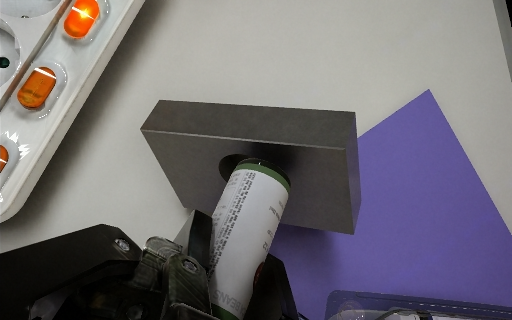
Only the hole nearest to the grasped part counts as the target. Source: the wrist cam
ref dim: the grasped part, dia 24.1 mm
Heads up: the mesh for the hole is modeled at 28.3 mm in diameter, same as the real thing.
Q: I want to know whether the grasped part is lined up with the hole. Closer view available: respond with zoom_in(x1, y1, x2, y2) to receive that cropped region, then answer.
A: zoom_in(90, 10, 400, 320)
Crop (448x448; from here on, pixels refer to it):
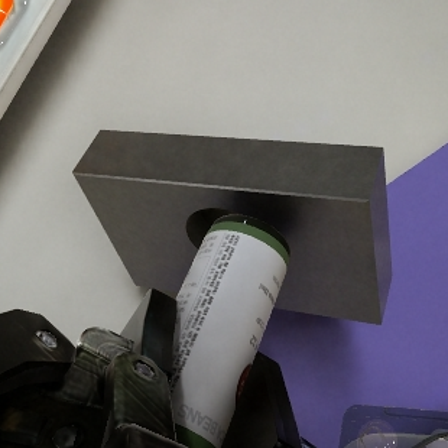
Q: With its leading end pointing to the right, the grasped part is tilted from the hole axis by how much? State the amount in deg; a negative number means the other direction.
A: 1
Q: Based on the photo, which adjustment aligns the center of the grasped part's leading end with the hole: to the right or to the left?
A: left
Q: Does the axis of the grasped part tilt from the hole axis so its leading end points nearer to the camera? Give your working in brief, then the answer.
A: Leading end at x=252, y=236
50 mm back along its center line: x=182, y=405
If it were straight, that would be at x=187, y=401
The difference has a component of 7.1 px further from the camera
At about 1.5 px/mm, that's 7.1 / 1.5 = 4.7 mm
Its tail end leans asin(4.7 / 50) = 5° that way, so its leading end points nearer to the camera
Final answer: yes
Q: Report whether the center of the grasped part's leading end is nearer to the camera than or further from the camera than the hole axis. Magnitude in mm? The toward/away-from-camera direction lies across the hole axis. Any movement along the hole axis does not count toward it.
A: 13.1 mm nearer
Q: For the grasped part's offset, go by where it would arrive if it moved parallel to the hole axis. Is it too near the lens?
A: Yes
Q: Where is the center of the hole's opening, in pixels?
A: x=230, y=240
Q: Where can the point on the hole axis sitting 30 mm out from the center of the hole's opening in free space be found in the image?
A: x=194, y=325
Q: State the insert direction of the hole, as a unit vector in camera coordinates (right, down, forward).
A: [0.31, -0.74, 0.59]
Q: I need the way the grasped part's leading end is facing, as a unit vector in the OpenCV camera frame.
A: [0.35, -0.79, 0.51]
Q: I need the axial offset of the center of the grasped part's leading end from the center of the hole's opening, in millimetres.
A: 4.7
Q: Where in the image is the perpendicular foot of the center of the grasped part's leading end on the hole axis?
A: x=224, y=252
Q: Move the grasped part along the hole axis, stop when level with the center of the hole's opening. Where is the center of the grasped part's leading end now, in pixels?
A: x=258, y=223
